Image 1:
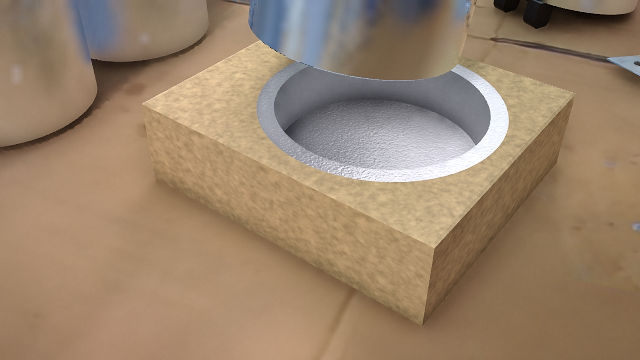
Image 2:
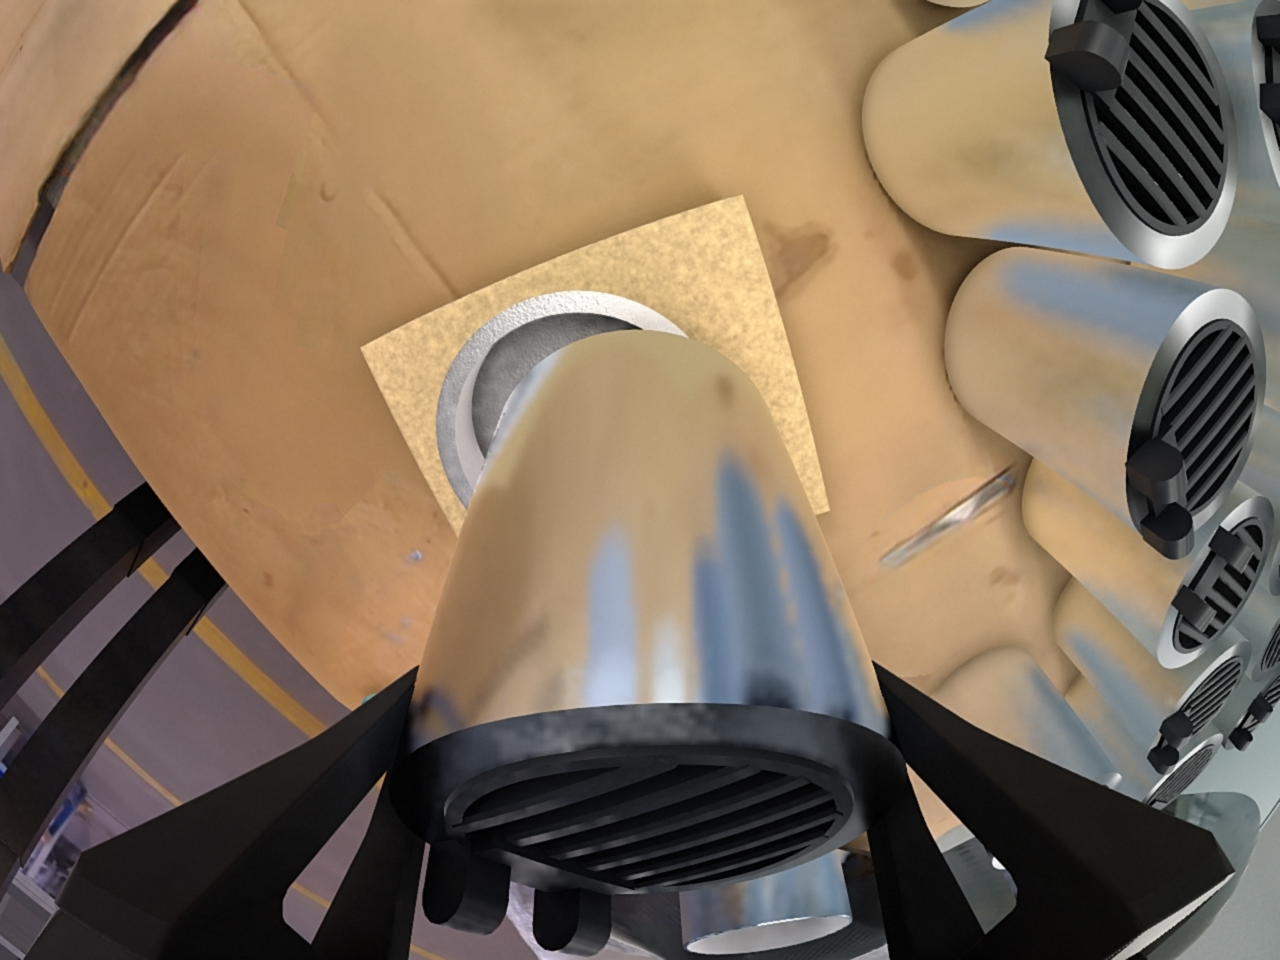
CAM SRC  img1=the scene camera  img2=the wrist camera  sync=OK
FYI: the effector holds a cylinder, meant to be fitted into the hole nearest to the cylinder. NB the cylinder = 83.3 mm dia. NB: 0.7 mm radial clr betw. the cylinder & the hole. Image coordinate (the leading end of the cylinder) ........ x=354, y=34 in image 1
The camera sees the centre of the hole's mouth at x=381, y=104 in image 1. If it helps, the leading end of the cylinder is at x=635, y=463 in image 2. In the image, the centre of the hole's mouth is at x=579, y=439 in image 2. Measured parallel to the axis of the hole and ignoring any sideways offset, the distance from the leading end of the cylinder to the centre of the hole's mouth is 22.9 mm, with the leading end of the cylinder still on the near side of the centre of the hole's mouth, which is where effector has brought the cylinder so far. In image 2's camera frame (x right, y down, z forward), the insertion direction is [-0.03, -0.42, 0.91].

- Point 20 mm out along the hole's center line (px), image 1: x=384, y=59
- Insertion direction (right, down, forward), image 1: [-0.01, 0.79, 0.62]
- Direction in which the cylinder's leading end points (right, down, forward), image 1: [-0.16, 0.83, 0.54]
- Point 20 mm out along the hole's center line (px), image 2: x=574, y=464
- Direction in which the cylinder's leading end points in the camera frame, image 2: [-0.03, -0.58, 0.82]
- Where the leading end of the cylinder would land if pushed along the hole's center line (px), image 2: x=634, y=435
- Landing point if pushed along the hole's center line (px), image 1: x=352, y=85

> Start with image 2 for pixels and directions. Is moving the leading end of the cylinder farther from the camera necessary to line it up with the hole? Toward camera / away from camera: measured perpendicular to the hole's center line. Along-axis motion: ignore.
Yes

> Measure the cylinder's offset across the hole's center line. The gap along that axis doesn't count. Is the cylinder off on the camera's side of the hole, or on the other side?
the camera's side

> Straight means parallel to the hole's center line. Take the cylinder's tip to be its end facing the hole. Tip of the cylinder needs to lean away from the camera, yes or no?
Yes

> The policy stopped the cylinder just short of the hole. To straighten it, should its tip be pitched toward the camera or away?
Its tip should be pitched away from the camera.

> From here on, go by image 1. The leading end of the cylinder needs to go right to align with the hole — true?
Yes

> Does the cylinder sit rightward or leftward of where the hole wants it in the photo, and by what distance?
Leftward, 12.1 mm

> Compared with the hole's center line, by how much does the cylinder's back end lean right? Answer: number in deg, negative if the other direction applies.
+8

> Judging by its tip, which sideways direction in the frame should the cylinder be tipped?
Right
